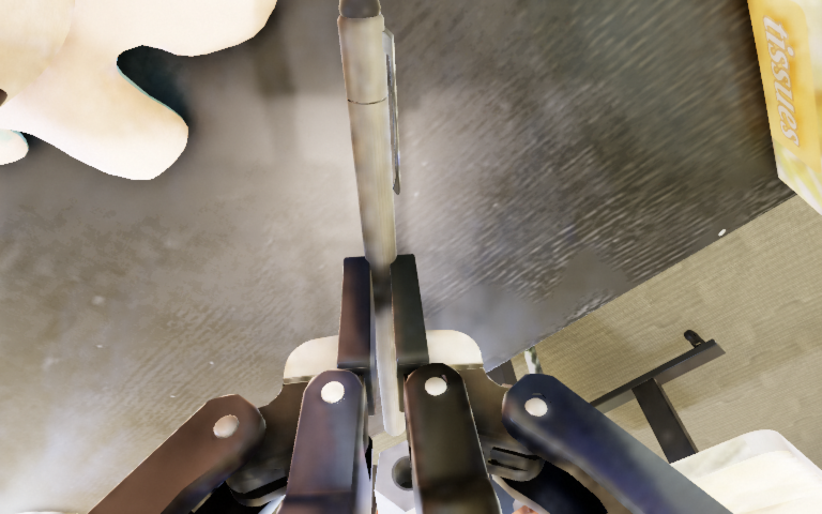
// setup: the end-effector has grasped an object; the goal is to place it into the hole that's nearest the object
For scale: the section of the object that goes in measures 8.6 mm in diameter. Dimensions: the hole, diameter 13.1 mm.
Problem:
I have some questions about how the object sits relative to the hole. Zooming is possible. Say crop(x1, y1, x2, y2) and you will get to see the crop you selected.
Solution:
crop(330, 374, 470, 514)
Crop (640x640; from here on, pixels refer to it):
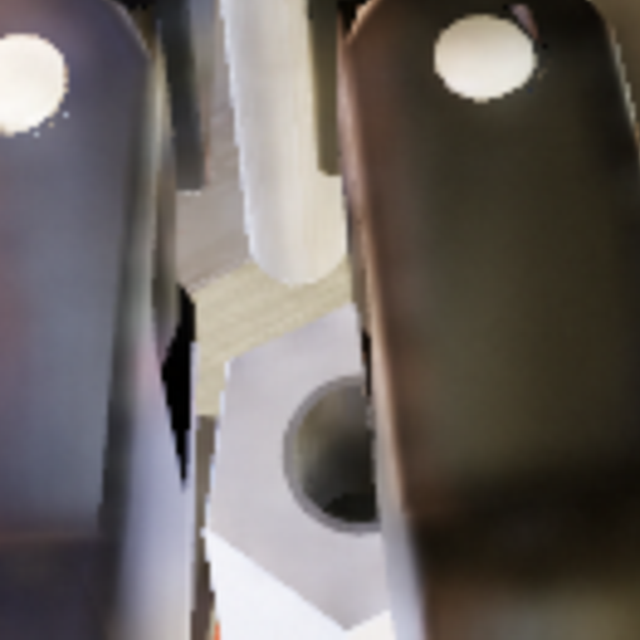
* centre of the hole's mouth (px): (361, 452)
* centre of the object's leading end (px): (299, 242)
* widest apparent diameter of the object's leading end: 98 px
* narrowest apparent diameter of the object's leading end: 91 px
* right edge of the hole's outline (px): (429, 446)
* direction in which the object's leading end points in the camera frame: [0.02, 0.75, 0.66]
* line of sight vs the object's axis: 28.5°
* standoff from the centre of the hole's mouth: 31.2 mm
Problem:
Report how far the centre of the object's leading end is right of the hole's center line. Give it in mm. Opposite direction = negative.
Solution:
-4.5
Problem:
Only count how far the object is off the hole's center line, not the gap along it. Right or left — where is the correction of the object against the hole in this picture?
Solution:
Right
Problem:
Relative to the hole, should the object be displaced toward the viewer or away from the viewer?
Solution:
Toward the viewer
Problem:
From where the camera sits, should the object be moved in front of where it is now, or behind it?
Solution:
in front
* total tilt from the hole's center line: 0.2°
